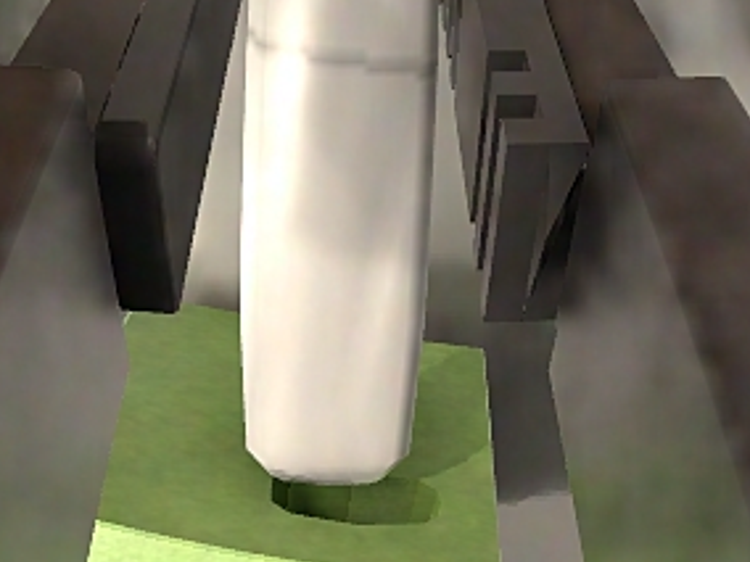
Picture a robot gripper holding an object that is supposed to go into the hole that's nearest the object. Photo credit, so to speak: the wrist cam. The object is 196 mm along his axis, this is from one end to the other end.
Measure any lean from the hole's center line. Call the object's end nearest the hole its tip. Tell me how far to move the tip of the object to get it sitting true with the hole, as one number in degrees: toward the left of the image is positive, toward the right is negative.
4.2°
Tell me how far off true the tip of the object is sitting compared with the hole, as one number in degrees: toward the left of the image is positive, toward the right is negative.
-4.2°
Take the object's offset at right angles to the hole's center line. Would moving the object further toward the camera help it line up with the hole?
Yes
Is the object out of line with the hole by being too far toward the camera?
No
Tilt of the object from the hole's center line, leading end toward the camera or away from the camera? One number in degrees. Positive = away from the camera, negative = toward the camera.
6.5
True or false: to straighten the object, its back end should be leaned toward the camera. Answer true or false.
false
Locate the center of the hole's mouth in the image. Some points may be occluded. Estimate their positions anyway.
(356, 497)
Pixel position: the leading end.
(326, 474)
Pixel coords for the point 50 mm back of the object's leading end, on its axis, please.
(343, 114)
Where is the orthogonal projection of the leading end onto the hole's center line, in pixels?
(357, 488)
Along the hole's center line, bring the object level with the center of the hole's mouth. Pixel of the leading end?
(325, 483)
